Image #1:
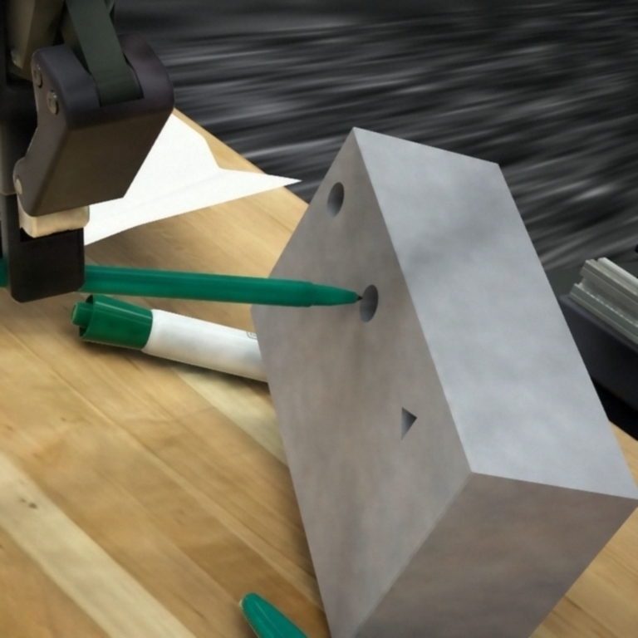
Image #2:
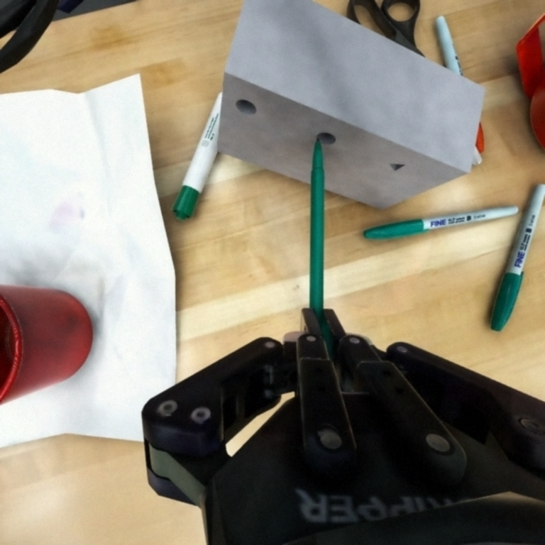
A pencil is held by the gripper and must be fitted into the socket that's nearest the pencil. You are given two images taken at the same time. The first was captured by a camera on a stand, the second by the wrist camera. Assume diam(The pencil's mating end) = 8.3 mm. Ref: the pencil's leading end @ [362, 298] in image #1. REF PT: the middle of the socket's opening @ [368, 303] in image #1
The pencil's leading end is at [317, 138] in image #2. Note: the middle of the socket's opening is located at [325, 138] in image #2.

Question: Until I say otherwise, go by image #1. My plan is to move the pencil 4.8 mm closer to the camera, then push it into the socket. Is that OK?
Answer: No. Tilt the pencil's back end 6° up in the image and 11° farther from the camera, pivoting on its leading end. Then make that move, and slide it straight in.
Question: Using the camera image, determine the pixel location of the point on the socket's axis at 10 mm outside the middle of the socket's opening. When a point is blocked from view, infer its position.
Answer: [341, 298]
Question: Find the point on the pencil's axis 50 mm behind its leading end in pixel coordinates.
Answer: [232, 289]
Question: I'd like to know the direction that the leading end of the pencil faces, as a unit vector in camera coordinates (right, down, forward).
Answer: [0.81, 0.05, 0.59]
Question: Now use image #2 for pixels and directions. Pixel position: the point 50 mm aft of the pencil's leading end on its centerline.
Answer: [317, 216]
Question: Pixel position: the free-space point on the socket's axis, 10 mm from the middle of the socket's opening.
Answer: [322, 153]
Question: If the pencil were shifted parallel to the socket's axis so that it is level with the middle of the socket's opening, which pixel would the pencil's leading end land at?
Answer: [318, 137]
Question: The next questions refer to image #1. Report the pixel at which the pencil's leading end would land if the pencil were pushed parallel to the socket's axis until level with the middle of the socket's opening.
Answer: [363, 298]
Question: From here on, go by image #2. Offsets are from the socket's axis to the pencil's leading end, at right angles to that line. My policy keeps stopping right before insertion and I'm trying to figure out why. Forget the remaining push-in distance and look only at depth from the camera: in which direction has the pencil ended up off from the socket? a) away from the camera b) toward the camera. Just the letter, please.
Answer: a
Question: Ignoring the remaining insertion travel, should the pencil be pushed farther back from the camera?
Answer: No.
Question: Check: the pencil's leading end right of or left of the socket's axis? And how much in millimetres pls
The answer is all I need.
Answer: Left, 4.9 mm
